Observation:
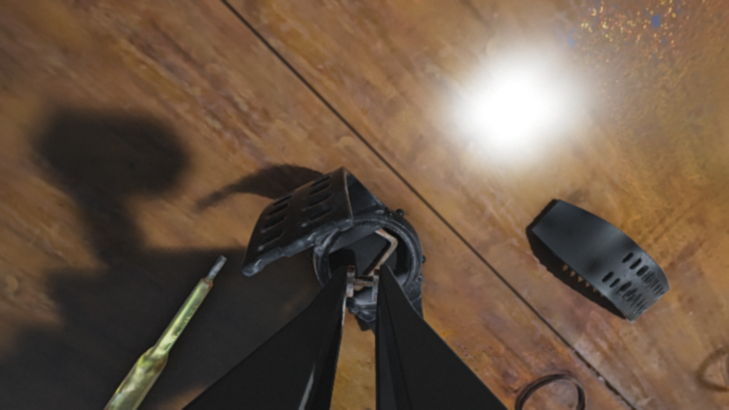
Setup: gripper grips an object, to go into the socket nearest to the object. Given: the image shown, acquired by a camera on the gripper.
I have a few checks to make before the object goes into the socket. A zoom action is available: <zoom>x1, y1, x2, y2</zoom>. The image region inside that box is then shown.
<zoom>240, 160, 450, 370</zoom>
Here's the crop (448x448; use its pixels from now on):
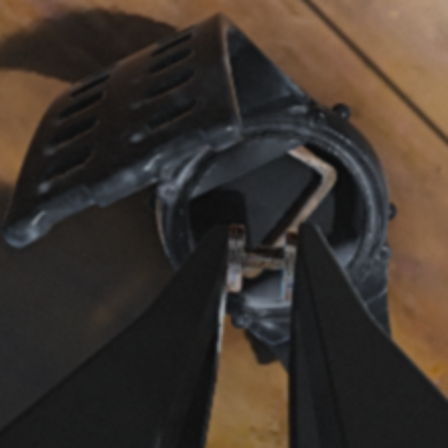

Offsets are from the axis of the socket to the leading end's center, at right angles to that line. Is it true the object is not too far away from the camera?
No

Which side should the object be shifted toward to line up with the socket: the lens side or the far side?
the lens side

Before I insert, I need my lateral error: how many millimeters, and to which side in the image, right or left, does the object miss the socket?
3.4 mm, left

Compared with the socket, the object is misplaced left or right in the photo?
Left

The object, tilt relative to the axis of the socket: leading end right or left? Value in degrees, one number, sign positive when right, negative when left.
7

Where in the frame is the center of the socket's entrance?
(277, 224)

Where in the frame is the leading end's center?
(263, 257)

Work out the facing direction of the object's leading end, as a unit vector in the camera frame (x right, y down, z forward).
[0.05, -0.32, 0.95]

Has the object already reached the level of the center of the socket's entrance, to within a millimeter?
no

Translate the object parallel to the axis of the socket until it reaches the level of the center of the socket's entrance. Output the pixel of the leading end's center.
(261, 238)

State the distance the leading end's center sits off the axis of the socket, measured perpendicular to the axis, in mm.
4.2 mm
